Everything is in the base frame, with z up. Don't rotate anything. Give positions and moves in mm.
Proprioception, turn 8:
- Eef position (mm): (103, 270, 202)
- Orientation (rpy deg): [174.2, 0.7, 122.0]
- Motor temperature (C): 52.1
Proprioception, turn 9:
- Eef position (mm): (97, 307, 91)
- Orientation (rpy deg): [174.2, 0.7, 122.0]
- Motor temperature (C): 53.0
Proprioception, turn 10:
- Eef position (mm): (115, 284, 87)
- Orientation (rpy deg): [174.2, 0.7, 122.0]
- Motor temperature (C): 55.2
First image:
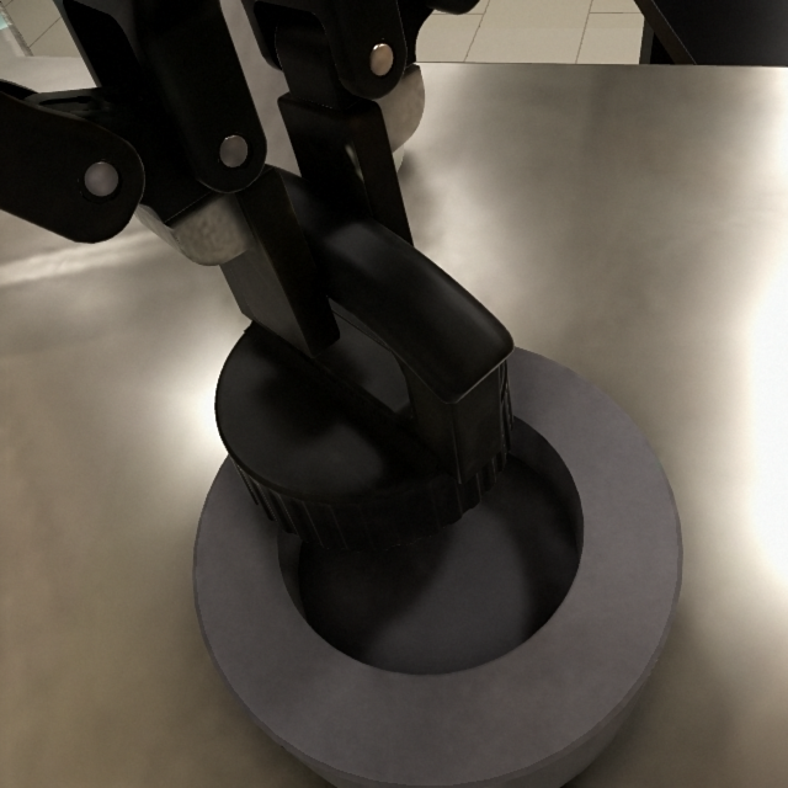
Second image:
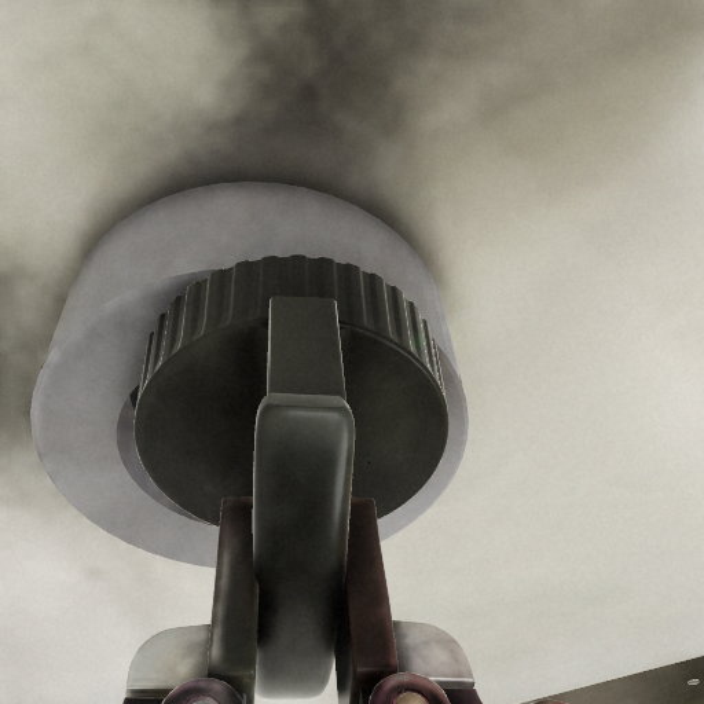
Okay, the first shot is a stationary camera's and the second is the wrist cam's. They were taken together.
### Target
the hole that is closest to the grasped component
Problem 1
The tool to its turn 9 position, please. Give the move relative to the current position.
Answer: (-18, 23, 4)
